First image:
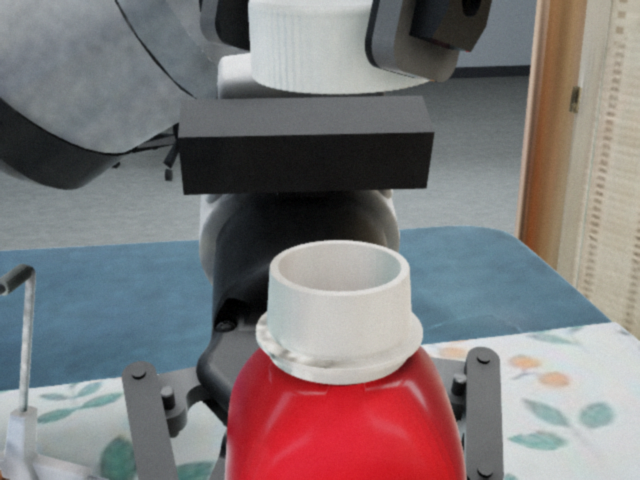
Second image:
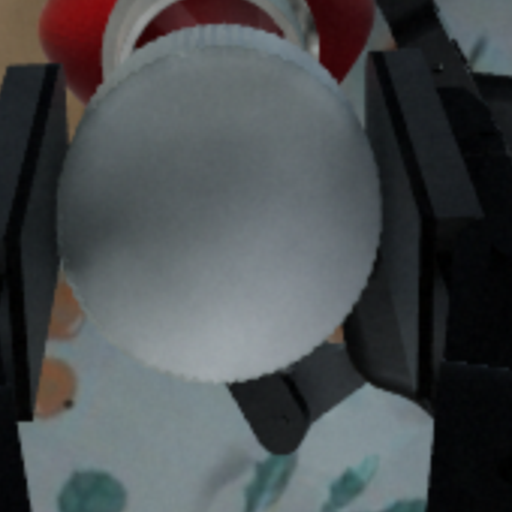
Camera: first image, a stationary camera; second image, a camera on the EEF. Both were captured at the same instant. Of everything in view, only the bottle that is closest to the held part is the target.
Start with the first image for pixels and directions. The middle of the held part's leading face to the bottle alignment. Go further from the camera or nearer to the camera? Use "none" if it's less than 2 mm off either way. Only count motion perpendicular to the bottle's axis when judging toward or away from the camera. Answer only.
none

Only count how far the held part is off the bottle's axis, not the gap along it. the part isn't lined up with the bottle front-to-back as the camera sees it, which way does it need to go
forward, toward the camera

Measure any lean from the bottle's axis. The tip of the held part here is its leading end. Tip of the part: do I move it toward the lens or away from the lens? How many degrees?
Toward the lens, 3°

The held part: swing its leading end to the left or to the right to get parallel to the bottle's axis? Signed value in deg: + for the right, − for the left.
-1

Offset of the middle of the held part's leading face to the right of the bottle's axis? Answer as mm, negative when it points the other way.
1.0

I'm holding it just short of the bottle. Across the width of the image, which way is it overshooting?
To the right.
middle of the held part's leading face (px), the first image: (345, 72)
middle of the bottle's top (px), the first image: (339, 264)
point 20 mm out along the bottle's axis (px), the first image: (340, 183)
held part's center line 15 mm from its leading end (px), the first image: (344, 1)
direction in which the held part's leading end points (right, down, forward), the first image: [0.03, 0.92, 0.40]
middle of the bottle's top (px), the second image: (211, 78)
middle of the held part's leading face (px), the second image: (219, 176)
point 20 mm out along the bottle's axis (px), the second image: (214, 111)
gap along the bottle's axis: 44.8 mm
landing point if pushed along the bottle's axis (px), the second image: (212, 88)
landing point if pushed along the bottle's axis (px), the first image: (343, 262)

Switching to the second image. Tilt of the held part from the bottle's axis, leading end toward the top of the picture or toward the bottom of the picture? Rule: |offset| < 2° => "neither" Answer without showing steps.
down

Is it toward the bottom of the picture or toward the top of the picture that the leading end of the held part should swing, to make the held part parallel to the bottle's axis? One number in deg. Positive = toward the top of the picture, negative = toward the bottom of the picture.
3
